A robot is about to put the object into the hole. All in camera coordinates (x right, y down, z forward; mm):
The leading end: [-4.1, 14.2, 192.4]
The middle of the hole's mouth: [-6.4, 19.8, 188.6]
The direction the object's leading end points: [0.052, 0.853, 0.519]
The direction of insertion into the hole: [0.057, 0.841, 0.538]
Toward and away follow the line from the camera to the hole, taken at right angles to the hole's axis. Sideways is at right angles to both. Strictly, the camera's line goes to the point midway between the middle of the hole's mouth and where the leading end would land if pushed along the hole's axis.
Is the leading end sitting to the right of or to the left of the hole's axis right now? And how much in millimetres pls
Right, 2.9 mm

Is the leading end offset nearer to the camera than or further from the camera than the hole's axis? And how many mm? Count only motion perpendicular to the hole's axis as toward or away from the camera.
Further, 6.1 mm

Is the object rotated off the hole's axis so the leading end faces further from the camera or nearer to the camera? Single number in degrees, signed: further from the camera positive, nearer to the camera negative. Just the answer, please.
-1
